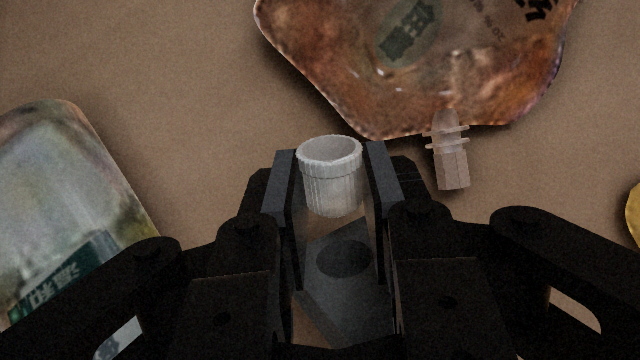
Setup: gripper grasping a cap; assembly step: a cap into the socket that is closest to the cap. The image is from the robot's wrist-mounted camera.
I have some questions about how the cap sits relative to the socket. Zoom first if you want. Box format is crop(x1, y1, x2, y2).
crop(220, 90, 440, 310)
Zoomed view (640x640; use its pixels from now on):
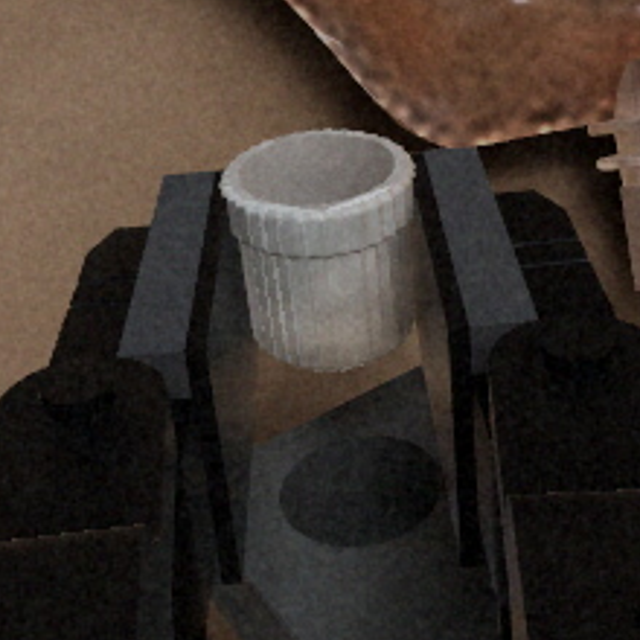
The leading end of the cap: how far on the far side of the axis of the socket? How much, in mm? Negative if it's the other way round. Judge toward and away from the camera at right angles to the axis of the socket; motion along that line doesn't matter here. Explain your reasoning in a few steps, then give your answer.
Leading end at (334,331), socket at (359,488)
Gap along the axis ≈ 18.9 mm
Pushed straight in, it lands at (361,477)
Its miss has a component of 10.7 px farther from the camera
Scale that way ≈ 6.21 px/mm
Offset = 10.7 / 6.21 = 1.7 mm
Final answer: 1.7
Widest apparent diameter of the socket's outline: 164 px
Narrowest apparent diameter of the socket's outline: 109 px
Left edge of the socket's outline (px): (278,503)
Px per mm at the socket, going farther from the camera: 6.3
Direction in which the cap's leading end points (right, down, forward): [0.10, 0.87, 0.49]
